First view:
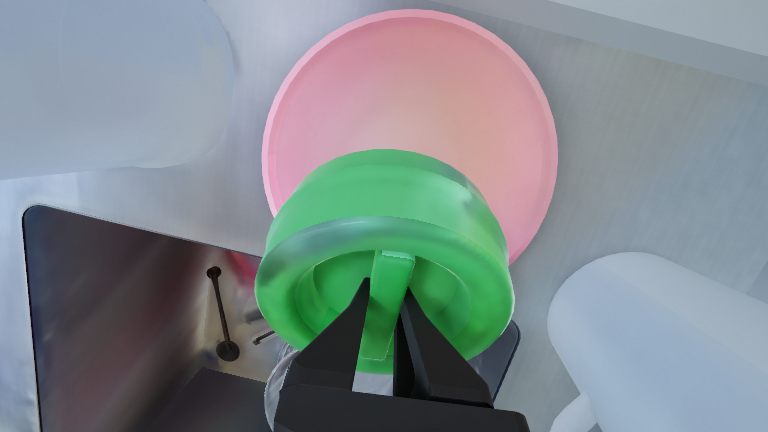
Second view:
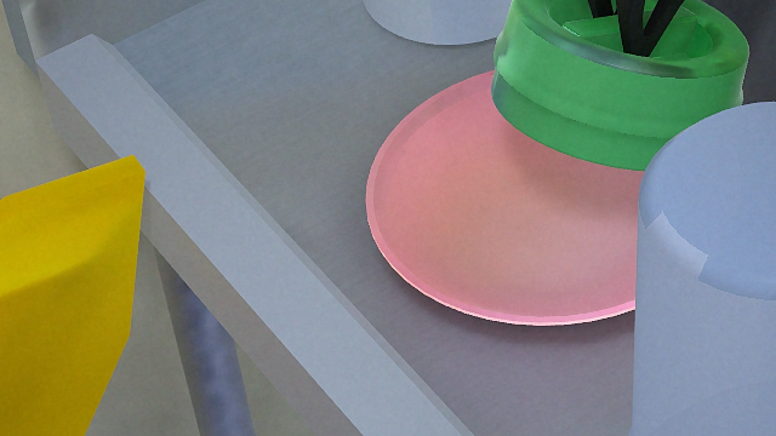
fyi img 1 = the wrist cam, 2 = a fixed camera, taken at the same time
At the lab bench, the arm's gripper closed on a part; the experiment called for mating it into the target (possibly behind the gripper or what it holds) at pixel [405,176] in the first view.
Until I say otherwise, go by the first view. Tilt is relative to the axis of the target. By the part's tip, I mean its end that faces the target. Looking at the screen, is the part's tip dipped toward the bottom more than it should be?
No
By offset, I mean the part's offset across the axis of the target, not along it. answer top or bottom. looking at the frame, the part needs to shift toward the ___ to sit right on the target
top
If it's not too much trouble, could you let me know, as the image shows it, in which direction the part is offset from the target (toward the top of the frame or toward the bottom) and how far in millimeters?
Toward the bottom of the frame, 34.5 mm
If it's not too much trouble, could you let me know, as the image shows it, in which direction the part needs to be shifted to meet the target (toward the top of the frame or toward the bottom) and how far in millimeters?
Toward the top of the frame, 34.5 mm
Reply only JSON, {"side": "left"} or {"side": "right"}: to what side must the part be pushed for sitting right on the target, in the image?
{"side": "right"}
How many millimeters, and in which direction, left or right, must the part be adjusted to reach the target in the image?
10.7 mm, right
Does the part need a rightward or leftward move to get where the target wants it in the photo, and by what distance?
Rightward, 10.7 mm
